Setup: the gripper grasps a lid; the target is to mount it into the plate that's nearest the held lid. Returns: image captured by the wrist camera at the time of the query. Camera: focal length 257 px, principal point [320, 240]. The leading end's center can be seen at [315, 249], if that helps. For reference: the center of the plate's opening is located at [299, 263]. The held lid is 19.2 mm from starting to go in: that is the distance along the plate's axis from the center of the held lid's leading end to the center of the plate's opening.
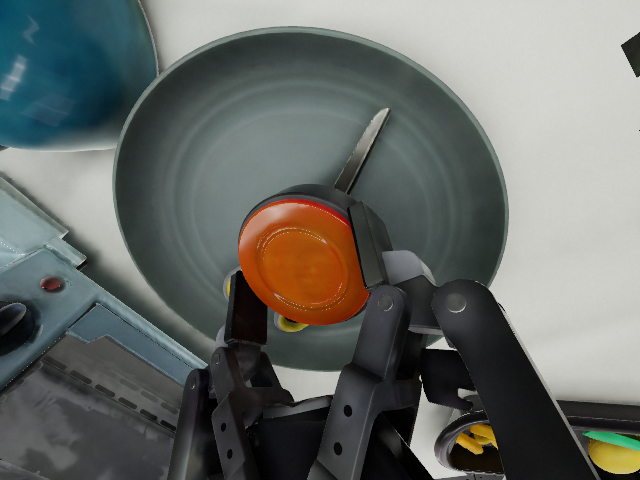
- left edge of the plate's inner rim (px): [118, 219]
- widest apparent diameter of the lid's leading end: 134 px
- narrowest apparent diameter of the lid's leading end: 113 px
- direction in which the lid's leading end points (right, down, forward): [0.30, -0.40, 0.87]
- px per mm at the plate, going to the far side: 1.2
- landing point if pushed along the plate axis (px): [319, 232]

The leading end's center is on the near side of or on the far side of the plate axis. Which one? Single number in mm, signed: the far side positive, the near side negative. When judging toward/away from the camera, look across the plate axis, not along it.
-28

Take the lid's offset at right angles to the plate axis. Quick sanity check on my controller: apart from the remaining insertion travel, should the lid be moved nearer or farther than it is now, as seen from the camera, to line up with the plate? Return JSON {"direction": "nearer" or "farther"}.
{"direction": "farther"}

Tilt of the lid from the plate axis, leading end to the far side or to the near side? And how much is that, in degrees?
far side, 4.4°

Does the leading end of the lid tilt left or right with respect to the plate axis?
right

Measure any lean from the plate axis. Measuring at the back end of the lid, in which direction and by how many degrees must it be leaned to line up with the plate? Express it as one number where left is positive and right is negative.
-12.8°
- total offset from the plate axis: 29 mm
